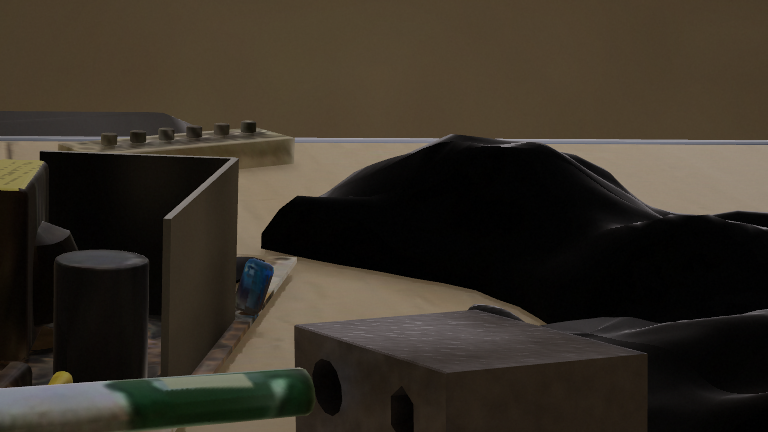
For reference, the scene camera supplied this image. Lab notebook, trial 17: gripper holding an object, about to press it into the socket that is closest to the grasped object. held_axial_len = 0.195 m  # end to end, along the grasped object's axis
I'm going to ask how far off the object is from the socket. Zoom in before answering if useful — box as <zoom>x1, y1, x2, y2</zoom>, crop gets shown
<zoom>90, 132, 390, 432</zoom>
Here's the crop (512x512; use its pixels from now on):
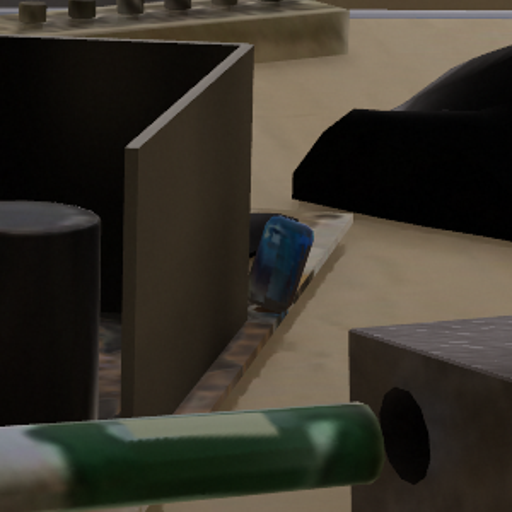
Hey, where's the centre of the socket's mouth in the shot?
(404, 435)
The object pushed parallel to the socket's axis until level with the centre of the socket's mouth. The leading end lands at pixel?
(413, 437)
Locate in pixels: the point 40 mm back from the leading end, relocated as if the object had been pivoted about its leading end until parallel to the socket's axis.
(30, 475)
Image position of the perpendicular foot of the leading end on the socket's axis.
(357, 440)
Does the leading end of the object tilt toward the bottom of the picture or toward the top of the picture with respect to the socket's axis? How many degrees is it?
down, 1°
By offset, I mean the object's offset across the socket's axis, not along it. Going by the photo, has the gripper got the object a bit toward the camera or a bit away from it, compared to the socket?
A bit toward the camera, 2 mm.
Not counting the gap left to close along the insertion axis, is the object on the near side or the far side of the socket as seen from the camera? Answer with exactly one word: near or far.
near
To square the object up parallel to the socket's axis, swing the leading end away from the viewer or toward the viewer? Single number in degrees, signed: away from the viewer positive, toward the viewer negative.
-2
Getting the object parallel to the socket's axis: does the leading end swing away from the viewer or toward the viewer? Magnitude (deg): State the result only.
toward, 2°
